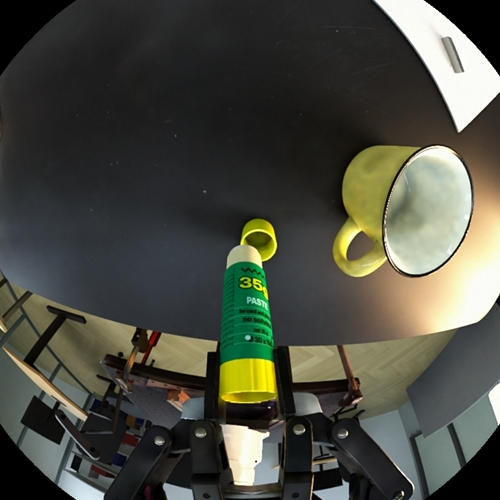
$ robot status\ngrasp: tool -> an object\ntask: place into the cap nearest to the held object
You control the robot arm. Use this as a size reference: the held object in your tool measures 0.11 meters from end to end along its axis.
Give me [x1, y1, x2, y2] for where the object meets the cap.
[140, 180, 350, 390]
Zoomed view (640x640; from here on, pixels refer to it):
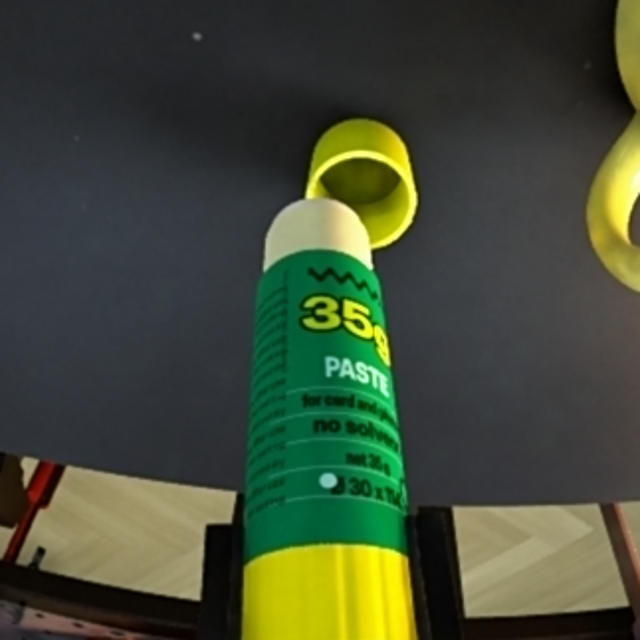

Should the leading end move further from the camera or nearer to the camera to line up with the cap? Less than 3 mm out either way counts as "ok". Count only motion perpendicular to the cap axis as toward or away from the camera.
nearer

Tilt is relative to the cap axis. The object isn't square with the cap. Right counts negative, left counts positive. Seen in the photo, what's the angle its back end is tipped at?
-4°

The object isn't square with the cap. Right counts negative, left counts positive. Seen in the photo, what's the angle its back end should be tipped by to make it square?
4°

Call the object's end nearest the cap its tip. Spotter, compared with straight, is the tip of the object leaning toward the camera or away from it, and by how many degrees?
Toward the camera, 10°

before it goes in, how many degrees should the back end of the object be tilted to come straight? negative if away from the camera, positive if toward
+10°

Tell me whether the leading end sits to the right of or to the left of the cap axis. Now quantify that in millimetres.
11.6 mm left

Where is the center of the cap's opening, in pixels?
(360, 202)

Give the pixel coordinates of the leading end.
(316, 233)

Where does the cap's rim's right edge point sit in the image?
(410, 204)

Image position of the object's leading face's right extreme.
(362, 233)

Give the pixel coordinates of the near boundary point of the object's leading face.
(318, 196)

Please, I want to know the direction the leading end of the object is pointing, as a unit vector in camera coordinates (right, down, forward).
[-0.04, -0.61, 0.79]

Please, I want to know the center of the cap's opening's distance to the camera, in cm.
17.7 cm

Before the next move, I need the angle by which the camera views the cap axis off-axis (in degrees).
26

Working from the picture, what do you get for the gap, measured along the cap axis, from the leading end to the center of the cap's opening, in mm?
8.8

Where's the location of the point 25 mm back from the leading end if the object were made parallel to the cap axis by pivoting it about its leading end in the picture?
(310, 285)

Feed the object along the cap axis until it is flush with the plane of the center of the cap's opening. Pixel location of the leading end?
(318, 218)

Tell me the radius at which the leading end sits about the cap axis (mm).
13.0
